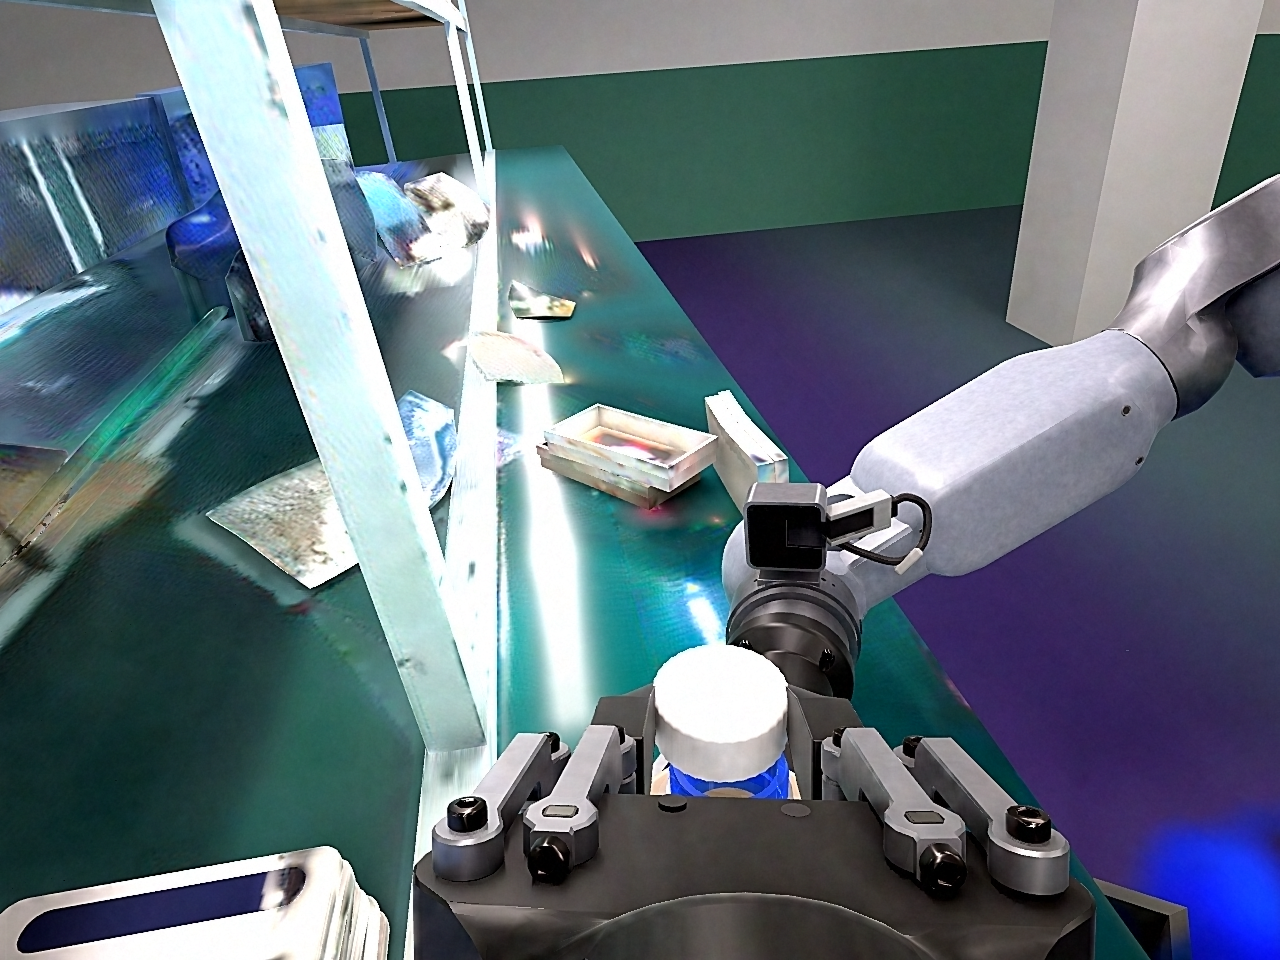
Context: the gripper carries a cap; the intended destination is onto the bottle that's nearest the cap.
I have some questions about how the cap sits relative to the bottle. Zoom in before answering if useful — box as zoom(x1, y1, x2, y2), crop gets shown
zoom(620, 610, 840, 830)
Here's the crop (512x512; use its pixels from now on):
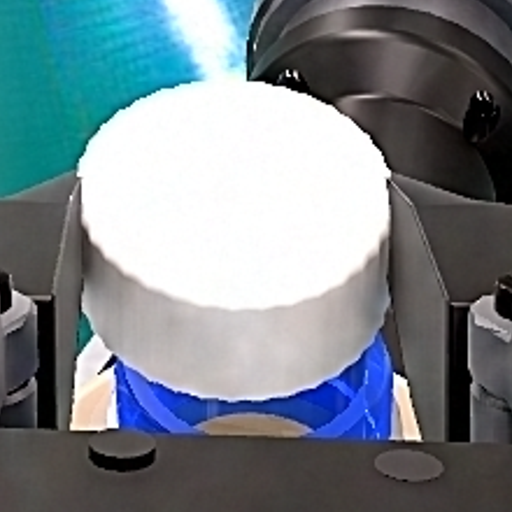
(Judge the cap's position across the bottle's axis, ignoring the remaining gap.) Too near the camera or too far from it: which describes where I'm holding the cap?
Too far from it.
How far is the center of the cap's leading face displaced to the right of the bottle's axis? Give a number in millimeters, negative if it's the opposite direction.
-2.2
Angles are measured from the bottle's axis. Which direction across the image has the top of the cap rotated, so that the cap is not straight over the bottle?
Right
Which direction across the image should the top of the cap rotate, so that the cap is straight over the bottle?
Left
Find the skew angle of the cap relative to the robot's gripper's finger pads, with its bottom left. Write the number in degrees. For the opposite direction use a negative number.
0
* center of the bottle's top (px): (252, 349)
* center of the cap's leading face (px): (232, 276)
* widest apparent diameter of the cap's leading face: 313 px
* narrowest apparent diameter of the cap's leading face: 233 px
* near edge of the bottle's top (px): (255, 458)
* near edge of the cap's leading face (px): (233, 403)
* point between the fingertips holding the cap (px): (231, 194)
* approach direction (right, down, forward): [0.06, 0.88, 0.47]
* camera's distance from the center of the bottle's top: 23.2 cm
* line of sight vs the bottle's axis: 43 degrees
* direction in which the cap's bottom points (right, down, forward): [0.04, 0.87, 0.48]
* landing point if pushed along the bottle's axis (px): (232, 292)
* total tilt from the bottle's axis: 2 degrees
